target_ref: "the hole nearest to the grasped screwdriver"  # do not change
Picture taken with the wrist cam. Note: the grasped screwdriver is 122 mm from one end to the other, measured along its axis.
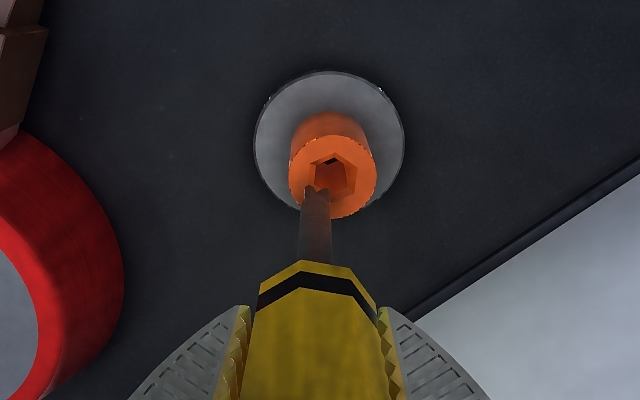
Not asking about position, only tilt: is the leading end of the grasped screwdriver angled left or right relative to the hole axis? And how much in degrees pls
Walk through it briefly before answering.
Leading end at [315, 196]
50 mm back along its center line: [314, 275]
If it were straight, that would be at [317, 275]
The difference has a component of 3.4 px left
At about 4.26 px/mm, that's 3.4 / 4.26 = 0.8 mm
Its rear end leans asin(0.8 / 50) = 1° that way, so its leading end points right
=> 1° right
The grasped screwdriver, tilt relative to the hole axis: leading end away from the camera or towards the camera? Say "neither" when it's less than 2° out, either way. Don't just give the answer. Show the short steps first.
If it were straight, the grasped screwdriver would be seen about 22° from end-on
It's seen about 22° from end-on
Its rear end leans 22 - 22 = 0°
=> neither
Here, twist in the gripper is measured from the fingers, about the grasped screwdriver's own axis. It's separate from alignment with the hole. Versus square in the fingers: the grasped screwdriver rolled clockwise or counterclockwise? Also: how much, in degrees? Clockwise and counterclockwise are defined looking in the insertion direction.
11° clockwise
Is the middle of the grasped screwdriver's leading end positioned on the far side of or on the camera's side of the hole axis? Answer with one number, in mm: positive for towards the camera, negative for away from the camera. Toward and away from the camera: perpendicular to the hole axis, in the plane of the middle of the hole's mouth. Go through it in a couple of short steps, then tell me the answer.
Leading end at [315, 196], hole at [332, 178]
Gap along the axis ≈ 0.3 mm
Pushed straight in, it lands at [315, 195]
Its miss has a component of 16.1 px away from the camera
Scale that way ≈ 2.95 px/mm
Offset = 16.1 / 2.95 = 5.5 mm
=> -5.5
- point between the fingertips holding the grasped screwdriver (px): [314, 340]
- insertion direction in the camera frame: [-0.02, -0.38, 0.92]
